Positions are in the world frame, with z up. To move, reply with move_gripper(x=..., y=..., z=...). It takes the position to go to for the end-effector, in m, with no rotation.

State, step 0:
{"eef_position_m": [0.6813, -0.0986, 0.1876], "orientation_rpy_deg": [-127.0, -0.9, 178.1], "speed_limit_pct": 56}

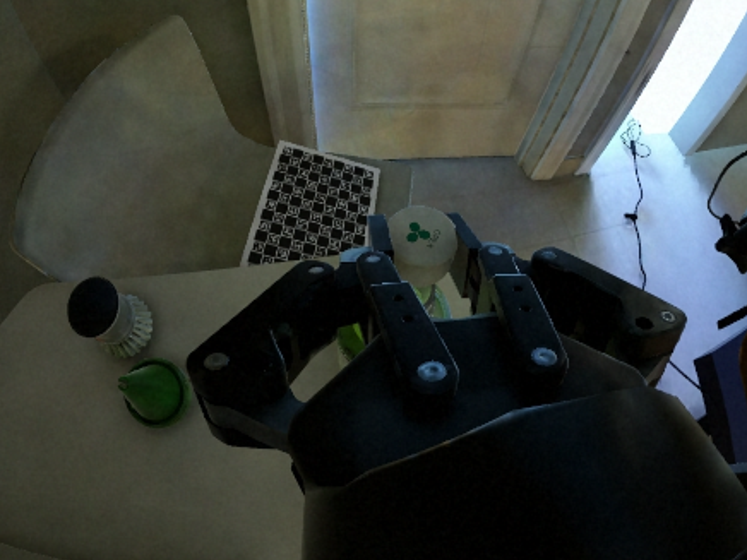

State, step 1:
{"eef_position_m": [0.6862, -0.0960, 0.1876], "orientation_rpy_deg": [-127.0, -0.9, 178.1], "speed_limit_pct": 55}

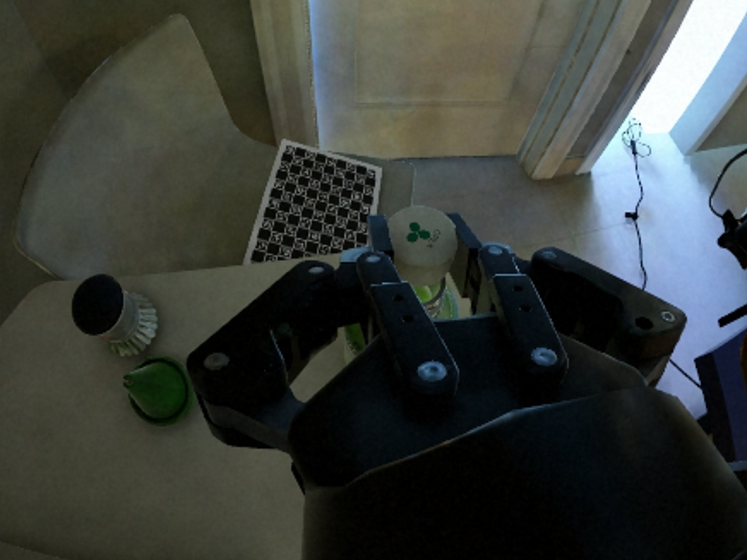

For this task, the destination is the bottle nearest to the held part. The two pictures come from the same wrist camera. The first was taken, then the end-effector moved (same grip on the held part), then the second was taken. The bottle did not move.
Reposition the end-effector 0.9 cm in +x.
move_gripper(x=0.6952, y=-0.0960, z=0.1876)
